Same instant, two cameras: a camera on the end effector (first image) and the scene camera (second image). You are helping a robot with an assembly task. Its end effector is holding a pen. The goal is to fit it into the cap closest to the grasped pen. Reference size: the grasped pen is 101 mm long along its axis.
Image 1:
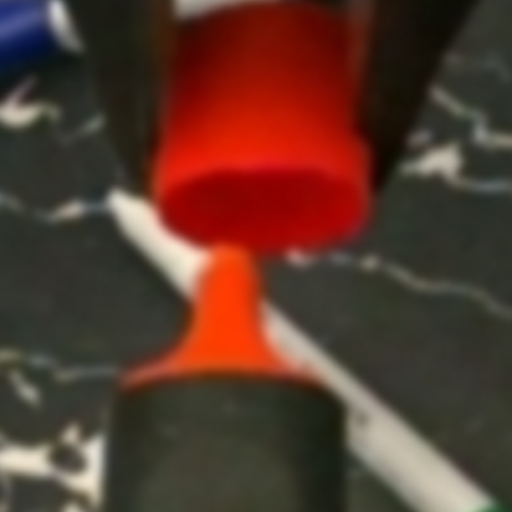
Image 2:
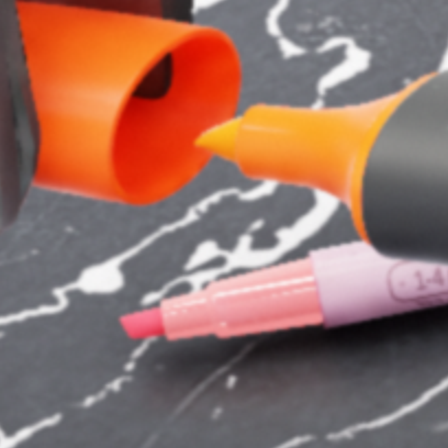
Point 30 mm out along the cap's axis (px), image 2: (420, 159)
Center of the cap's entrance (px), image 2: (176, 116)
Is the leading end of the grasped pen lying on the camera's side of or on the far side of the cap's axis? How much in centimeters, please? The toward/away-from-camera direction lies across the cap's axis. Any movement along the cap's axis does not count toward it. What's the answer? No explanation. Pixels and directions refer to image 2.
0.3 cm to the camera's side
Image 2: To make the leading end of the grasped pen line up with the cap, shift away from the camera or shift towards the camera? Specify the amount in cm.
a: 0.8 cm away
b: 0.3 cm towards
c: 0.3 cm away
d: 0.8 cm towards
c
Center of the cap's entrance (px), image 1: (260, 212)
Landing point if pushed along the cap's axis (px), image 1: (231, 211)
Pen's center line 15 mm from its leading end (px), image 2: (324, 149)
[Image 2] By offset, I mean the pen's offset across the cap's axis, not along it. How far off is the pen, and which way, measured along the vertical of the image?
2 mm toward the bottom
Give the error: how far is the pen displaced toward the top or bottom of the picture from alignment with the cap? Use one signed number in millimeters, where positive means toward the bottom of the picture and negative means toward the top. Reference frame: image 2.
+2 mm
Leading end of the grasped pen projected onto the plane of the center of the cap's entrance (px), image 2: (158, 127)
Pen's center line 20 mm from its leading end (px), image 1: (226, 367)
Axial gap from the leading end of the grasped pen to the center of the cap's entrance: 0.6 cm
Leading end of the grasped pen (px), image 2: (202, 135)
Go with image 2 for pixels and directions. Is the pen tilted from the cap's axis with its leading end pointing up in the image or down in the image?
Down
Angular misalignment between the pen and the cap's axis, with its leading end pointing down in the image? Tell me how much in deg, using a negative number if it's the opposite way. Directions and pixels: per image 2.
3
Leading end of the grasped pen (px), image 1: (230, 245)
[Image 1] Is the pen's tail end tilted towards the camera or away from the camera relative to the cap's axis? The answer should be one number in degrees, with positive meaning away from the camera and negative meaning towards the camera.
-3
